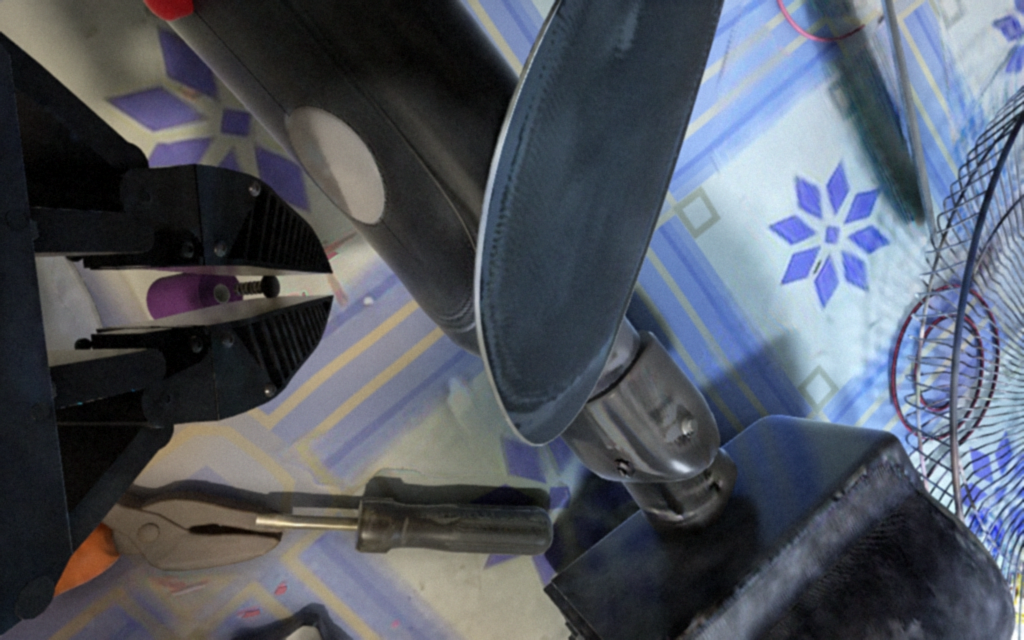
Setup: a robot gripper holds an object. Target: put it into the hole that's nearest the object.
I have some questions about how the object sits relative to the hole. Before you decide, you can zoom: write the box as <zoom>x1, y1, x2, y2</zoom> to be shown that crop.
<zoom>180, 230, 310, 360</zoom>
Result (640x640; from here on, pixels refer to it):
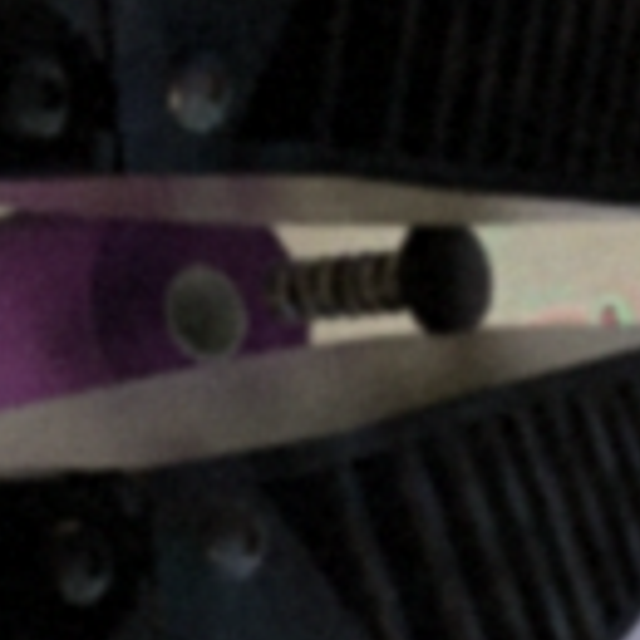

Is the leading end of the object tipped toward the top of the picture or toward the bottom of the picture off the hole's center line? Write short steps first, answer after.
Leading end at (261, 294)
10 mm back along its center line: (391, 282)
If it were straight, that would be at (377, 272)
The difference has a component of 11.6 px toward the bottom of the picture
At about 15.07 px/mm, that's 11.6 / 15.07 = 0.8 mm
Its rear end leans asin(0.8 / 10) = 5° that way, so its leading end points toward the top of the picture
Final answer: up

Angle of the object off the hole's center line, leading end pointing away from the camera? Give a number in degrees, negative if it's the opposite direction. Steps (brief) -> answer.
If it were straight, the object would be seen about 45° from end-on
It's seen about 52° from end-on
Its rear end leans 52 - 45 = 7° further from the camera, so its leading end points nearer to the camera
Final answer: -7

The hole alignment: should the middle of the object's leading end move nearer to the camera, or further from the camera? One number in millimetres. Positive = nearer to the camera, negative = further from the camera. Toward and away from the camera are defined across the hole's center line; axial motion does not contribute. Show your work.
Leading end at (261, 294), hole at (206, 314)
Gap along the axis ≈ 8.1 mm
Pushed straight in, it lands at (170, 311)
Its miss has a component of 33.7 px nearer to the camera
Scale that way ≈ 11.64 px/mm
Offset = 33.7 / 11.64 = 2.9 mm
Final answer: -2.9

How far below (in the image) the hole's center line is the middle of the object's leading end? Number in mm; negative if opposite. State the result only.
-0.6

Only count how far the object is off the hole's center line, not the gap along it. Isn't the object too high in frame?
Yes
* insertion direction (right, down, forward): [-0.94, 0.13, 0.32]
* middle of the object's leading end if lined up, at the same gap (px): (296, 297)
